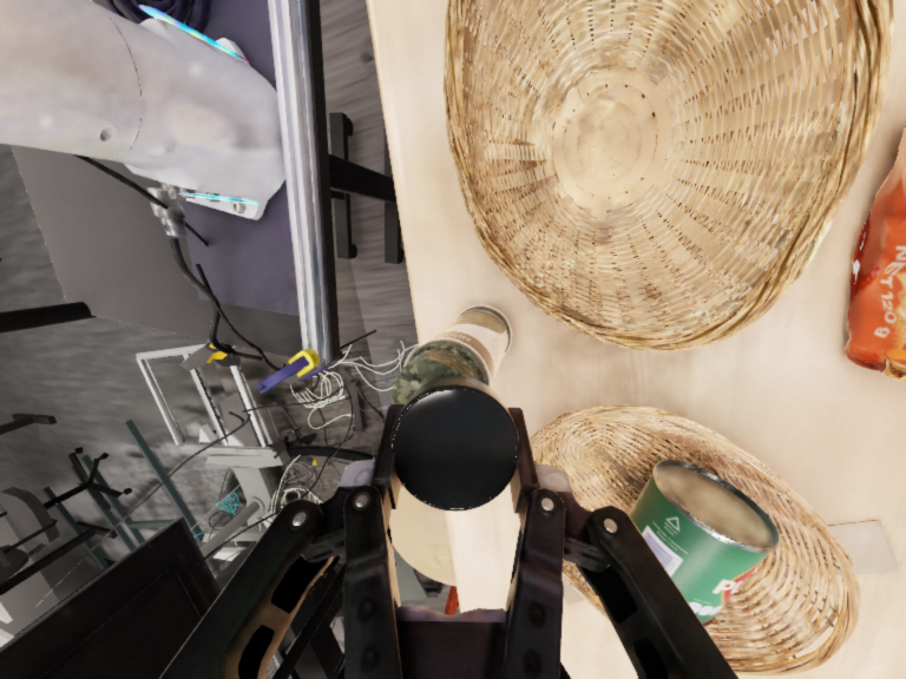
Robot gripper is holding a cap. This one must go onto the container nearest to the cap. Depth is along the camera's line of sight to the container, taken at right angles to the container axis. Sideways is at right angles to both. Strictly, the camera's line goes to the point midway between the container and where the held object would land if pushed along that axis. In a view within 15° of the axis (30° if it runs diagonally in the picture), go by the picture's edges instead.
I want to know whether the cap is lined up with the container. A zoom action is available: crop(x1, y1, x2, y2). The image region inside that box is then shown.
crop(350, 330, 570, 550)
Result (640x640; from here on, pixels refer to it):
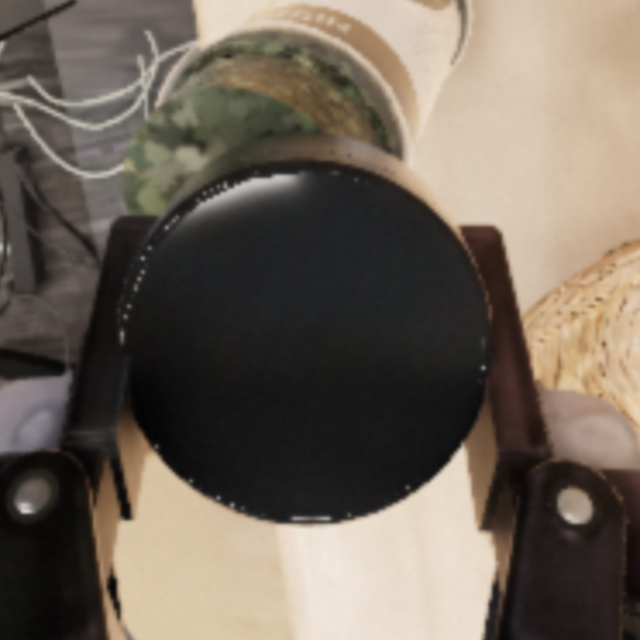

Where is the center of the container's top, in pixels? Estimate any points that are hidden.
(237, 205)

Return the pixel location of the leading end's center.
(306, 293)

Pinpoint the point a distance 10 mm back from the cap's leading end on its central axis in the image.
(305, 319)

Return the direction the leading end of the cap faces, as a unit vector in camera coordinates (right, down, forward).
[0.03, -0.07, 1.00]

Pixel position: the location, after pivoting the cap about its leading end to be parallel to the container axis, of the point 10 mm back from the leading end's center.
(286, 332)

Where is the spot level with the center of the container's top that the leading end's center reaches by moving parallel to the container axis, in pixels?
(323, 260)

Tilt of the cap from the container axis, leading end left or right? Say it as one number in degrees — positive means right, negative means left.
-7

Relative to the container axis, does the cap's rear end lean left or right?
right

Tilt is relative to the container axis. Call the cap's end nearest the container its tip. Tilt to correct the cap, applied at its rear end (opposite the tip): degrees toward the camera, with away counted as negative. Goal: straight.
-19°

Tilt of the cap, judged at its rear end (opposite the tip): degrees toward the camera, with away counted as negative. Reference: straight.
19°

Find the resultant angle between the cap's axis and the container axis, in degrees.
20
